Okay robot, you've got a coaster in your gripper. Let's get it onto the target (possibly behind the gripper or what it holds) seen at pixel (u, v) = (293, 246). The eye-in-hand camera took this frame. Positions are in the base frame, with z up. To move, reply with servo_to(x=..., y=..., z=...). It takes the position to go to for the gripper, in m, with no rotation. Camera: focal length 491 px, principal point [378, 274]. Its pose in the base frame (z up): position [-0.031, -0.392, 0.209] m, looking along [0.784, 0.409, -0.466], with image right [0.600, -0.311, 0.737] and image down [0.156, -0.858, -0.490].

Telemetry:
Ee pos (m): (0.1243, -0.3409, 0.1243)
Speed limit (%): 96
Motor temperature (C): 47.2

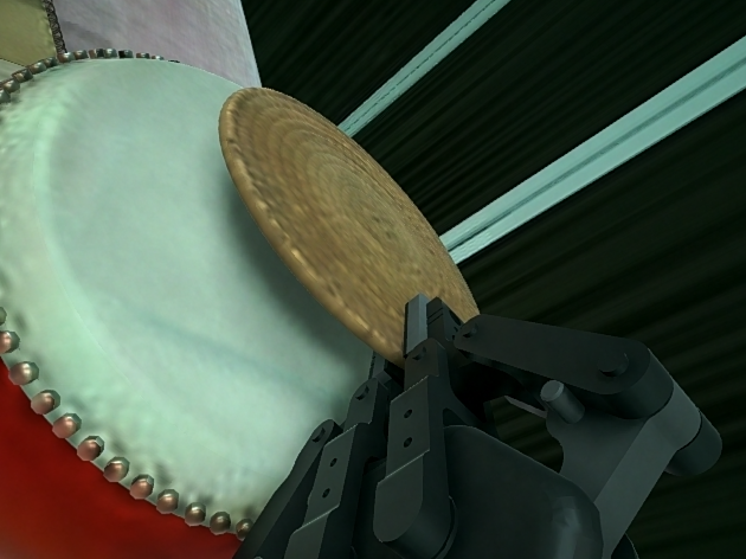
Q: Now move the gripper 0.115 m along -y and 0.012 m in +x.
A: servo_to(x=0.1363, y=-0.4559, z=0.1243)
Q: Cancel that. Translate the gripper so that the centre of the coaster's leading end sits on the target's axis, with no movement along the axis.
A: servo_to(x=0.0996, y=-0.3419, z=0.1243)
